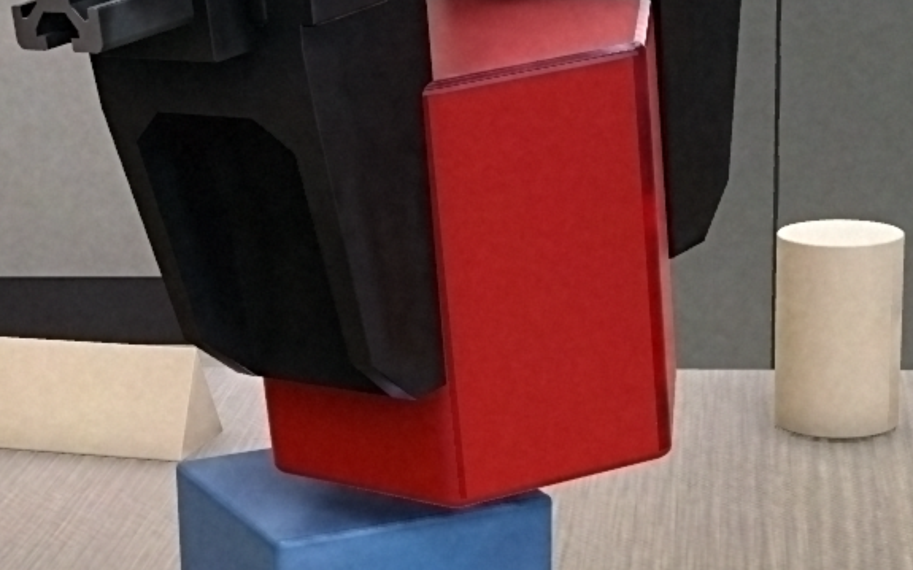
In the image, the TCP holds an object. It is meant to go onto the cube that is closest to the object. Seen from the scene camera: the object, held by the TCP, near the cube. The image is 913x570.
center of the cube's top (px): (358, 475)
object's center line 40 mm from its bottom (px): (444, 36)
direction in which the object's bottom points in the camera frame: [0.10, 0.93, 0.37]
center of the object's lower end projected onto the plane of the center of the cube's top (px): (482, 475)
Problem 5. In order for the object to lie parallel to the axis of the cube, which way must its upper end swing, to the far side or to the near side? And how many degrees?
far side, 4°
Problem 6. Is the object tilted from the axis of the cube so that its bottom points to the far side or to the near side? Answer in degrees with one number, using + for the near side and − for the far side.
-4
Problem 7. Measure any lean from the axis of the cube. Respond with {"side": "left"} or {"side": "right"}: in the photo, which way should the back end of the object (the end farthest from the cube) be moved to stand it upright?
{"side": "right"}
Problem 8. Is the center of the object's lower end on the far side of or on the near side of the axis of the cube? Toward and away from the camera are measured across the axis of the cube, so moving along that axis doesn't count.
near side
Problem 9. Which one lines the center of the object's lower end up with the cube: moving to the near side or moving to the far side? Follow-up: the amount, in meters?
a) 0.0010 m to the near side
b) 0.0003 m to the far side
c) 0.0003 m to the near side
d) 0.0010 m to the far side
d
